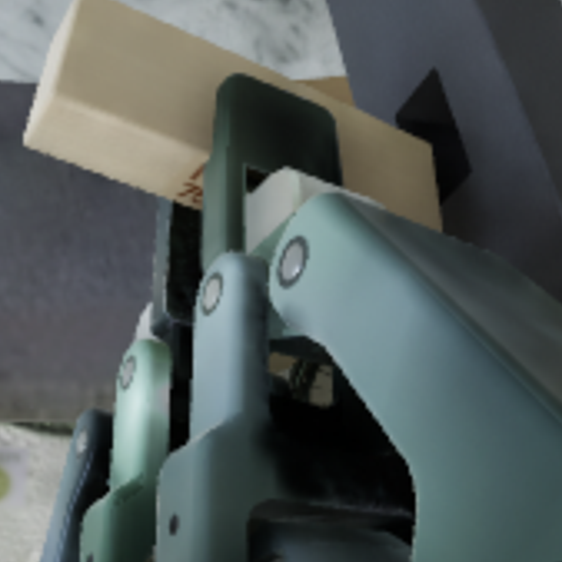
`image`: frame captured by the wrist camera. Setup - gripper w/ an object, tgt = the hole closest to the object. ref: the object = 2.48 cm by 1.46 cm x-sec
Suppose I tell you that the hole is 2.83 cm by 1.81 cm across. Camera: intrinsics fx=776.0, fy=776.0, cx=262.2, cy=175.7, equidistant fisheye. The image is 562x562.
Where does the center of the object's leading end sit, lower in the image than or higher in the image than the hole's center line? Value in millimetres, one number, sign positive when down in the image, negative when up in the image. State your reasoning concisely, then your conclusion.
Leading end at (415, 211), hole at (430, 141)
Gap along the axis ≈ 8.3 mm
Pushed straight in, it lands at (448, 215)
Its miss has a component of 70.0 px down in the image
Scale that way ≈ 4.83 px/mm
Offset = 70.0 / 4.83 = 14.5 mm
=> 14.5
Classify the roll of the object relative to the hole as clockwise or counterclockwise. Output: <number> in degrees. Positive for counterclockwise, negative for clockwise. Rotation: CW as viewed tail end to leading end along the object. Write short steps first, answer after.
Across its leading end, its midline runs from (409, 161) to (420, 265)
Matched to the hole, that would run from (408, 162) to (421, 265)
So it's rolled about 1° clockwise
=> -1
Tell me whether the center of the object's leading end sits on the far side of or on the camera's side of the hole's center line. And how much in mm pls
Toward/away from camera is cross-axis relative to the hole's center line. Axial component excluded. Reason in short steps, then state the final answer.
Leading end at (415, 211), hole at (430, 141)
Gap along the axis ≈ 8.3 mm
Pushed straight in, it lands at (448, 215)
Its miss has a component of 28.2 px towards the camera
Scale that way ≈ 2.8 px/mm
Offset = 28.2 / 2.8 = 10.1 mm
=> 10.1 mm to the camera's side
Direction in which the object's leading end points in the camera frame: [0.85, 0.34, 0.40]
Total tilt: 13°
